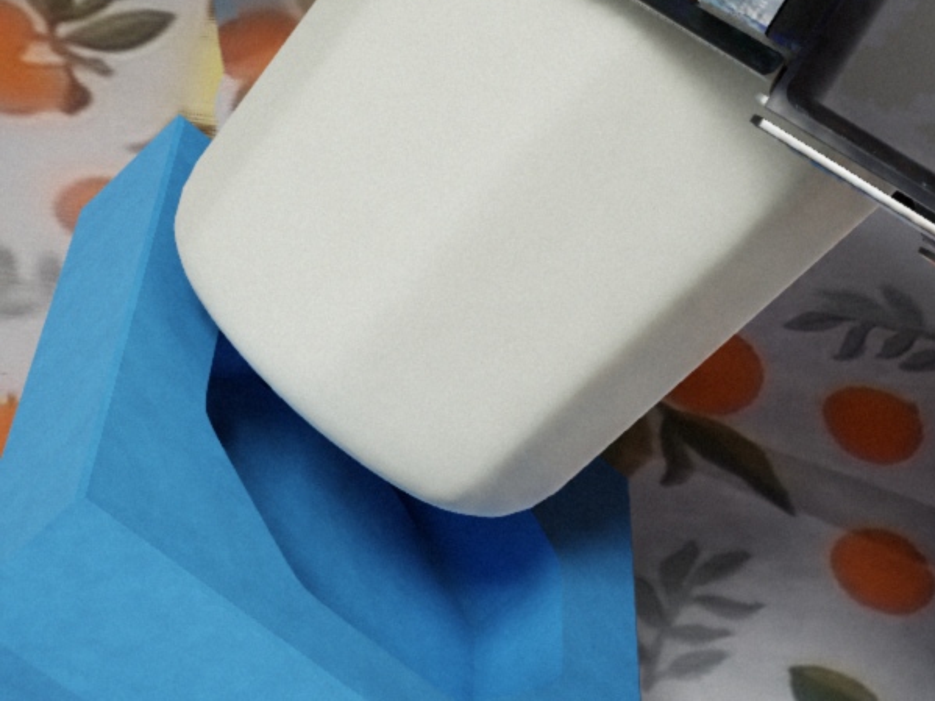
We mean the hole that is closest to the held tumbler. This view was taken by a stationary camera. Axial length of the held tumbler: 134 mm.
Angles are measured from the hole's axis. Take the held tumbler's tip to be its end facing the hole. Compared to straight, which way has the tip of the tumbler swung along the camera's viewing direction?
Toward the camera
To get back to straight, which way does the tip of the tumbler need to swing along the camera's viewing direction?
Away from the camera
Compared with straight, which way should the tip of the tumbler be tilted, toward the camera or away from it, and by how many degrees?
Away from the camera, 10°
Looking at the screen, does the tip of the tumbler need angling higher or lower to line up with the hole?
Higher
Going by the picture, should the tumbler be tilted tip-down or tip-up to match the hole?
tip-up
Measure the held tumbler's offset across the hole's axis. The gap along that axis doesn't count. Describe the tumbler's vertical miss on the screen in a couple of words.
Too far up
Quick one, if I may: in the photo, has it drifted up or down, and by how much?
Up, 19.0 mm
